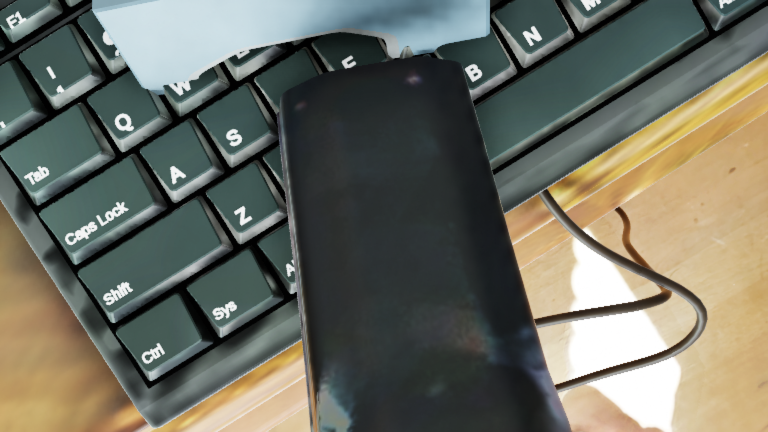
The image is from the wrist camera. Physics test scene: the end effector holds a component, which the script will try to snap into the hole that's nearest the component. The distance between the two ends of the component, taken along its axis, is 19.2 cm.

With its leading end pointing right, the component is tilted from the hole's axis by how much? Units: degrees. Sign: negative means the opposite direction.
0
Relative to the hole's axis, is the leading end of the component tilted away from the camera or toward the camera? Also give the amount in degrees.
Away, 4 deg
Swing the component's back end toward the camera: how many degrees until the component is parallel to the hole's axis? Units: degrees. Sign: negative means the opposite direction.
-4
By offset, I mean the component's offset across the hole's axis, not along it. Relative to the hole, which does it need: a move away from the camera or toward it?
away
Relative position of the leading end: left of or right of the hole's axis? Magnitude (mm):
Right, 20.4 mm
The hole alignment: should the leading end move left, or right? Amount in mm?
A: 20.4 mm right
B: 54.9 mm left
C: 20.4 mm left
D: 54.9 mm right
C
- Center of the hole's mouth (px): (287, 65)
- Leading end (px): (365, 77)
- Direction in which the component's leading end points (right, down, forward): [-0.14, -0.83, 0.54]
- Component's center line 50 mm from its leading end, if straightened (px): (394, 244)
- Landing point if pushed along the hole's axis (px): (359, 41)
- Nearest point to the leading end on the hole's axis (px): (291, 101)
